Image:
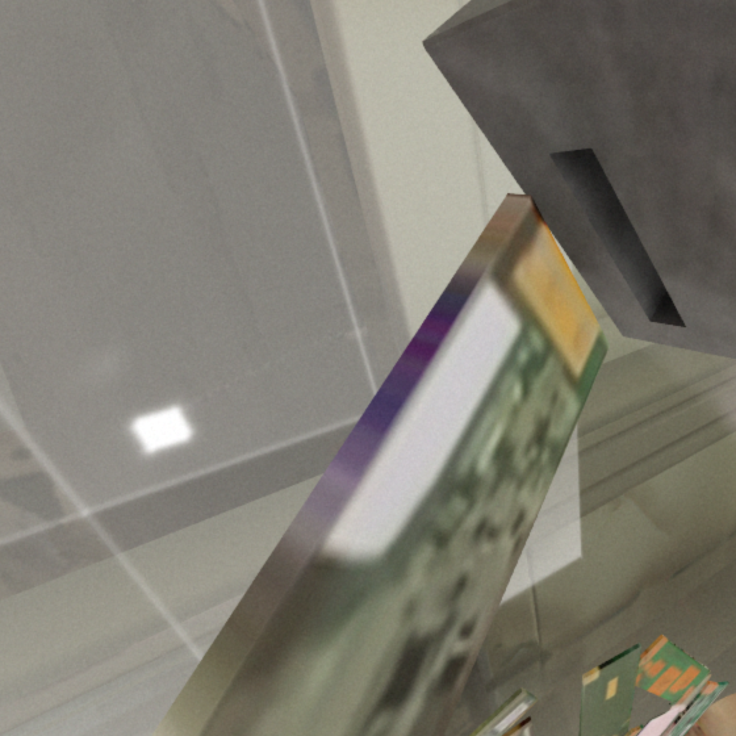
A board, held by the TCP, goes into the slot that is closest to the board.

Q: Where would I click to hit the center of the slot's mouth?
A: [626, 252]
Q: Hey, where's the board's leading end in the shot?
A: [570, 282]
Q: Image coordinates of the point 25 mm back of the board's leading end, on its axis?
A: [499, 421]
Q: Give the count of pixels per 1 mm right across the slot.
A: 5.3
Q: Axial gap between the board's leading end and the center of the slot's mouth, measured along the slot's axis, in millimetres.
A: 14 mm
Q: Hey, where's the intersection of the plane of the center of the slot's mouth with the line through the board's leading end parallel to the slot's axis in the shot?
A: [608, 222]
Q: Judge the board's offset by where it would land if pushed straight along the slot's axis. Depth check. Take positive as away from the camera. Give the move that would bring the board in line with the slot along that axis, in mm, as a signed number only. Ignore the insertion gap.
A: +5
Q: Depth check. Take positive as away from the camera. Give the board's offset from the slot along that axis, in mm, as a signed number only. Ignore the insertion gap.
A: -5
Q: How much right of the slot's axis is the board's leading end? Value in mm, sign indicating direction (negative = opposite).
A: -6
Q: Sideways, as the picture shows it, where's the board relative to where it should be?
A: Too far left
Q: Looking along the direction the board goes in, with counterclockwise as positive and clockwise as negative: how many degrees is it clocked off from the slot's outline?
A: -12°
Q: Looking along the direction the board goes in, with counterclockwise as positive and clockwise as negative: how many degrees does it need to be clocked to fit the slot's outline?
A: 12°
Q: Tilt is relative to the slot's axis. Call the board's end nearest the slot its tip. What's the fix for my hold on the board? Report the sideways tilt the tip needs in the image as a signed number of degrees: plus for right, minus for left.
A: 5°
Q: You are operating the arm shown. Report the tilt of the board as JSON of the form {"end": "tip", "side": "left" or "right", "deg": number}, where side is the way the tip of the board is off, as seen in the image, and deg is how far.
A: {"end": "tip", "side": "left", "deg": 5}
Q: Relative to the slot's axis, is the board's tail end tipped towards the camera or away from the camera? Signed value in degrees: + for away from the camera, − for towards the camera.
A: -2
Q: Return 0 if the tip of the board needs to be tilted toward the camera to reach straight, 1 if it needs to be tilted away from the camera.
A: 0
